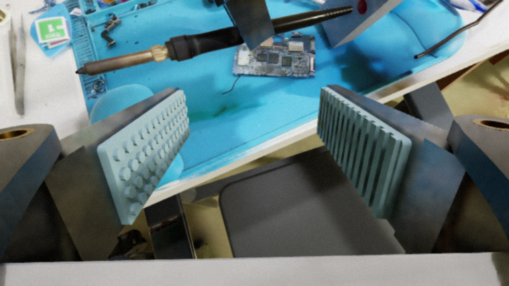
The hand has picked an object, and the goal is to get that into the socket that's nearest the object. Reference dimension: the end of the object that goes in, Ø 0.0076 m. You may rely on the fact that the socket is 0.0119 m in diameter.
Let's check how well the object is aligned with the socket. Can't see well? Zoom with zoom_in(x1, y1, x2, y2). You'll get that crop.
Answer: zoom_in(290, 0, 390, 100)
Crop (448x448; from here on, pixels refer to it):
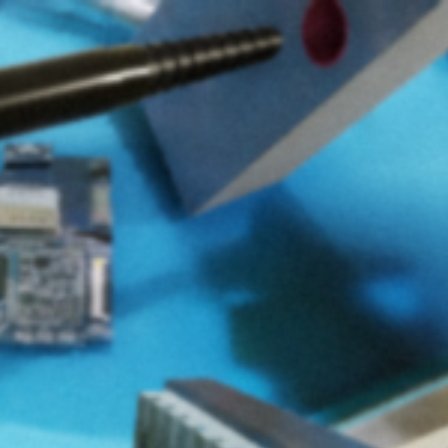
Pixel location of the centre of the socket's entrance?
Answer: (324, 32)
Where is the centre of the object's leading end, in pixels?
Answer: (273, 42)
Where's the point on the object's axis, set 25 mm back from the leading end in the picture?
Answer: (176, 64)
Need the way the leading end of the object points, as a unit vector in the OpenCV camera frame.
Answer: [0.90, -0.34, 0.28]
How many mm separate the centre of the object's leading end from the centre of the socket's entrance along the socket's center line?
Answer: 6 mm
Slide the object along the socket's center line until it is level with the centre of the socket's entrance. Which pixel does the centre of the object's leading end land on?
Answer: (299, 32)
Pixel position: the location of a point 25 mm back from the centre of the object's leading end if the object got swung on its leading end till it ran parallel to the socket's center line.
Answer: (169, 81)
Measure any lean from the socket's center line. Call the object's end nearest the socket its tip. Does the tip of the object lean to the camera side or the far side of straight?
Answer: It leans to the far side, by 6°.
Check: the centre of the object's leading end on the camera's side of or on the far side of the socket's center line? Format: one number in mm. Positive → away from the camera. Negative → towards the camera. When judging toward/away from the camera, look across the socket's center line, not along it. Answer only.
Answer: 7
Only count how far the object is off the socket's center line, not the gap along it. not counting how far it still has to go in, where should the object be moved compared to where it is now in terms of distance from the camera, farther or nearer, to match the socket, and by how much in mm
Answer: nearer, 7 mm
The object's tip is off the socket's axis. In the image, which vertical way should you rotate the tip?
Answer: Up
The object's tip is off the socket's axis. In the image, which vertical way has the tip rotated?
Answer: Down
